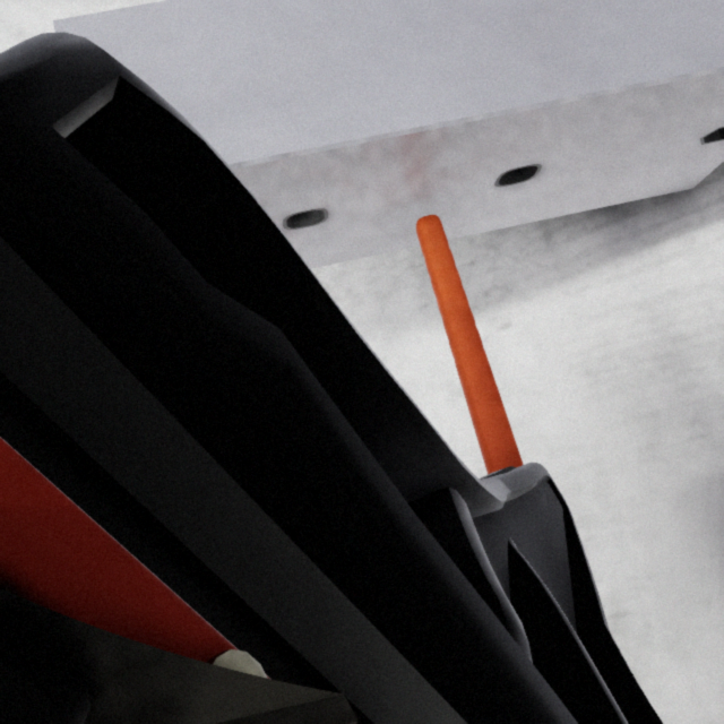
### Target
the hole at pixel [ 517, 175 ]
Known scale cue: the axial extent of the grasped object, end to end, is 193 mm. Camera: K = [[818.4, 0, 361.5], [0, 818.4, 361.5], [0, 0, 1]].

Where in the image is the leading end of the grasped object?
x=426, y=219
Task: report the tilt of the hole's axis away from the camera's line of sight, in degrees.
71
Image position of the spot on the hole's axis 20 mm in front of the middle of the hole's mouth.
x=545, y=275
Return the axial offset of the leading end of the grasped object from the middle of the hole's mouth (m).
0.0044
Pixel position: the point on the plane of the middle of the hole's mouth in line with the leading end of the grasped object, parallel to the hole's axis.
x=420, y=197
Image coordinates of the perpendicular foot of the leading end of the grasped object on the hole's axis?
x=524, y=197
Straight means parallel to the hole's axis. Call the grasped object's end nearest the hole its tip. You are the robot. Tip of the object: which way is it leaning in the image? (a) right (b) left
b
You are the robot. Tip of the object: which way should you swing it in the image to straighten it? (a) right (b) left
a
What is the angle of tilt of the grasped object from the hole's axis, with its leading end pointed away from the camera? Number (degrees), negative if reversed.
+7
